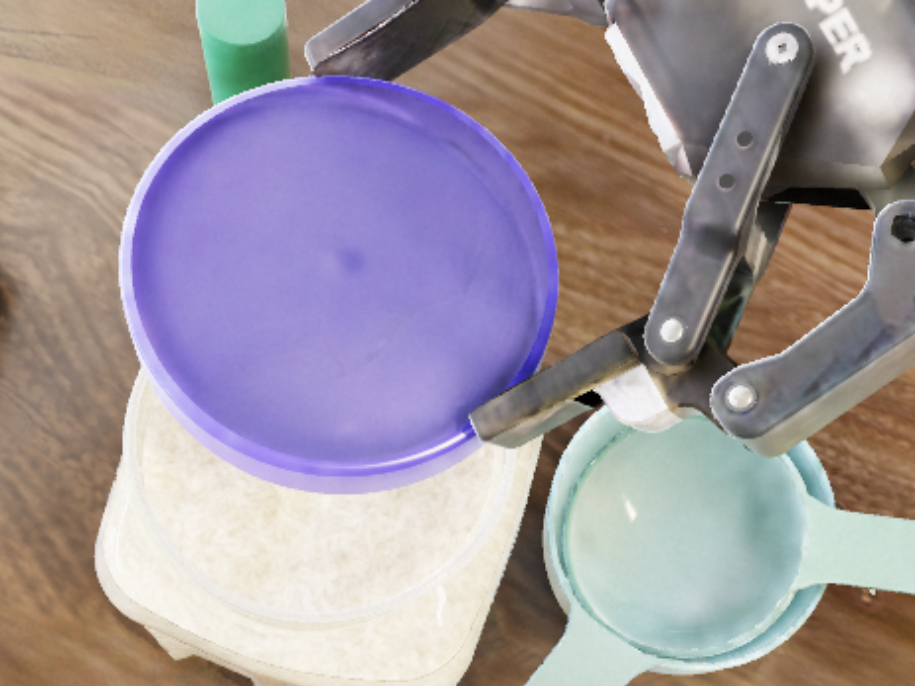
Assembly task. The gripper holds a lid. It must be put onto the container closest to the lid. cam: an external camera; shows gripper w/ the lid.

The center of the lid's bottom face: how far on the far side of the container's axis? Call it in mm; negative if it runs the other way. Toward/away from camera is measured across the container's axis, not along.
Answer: 27.6
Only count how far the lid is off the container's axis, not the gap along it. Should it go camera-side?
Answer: Yes.
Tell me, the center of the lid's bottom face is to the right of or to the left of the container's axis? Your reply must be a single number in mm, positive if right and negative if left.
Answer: 6.8
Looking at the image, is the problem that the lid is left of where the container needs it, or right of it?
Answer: It's right of it.
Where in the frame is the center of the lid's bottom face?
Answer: [343, 292]
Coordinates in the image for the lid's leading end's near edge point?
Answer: [361, 495]
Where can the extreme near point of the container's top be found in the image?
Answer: [340, 623]
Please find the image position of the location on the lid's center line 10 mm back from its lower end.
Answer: [343, 273]
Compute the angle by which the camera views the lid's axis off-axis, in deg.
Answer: 23
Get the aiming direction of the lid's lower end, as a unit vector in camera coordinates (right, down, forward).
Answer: [-0.15, 0.27, 0.95]
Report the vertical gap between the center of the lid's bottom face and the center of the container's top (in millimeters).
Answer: 15.1
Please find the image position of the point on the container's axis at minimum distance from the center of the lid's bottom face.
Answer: [322, 410]
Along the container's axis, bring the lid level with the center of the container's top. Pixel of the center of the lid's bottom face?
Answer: [344, 317]
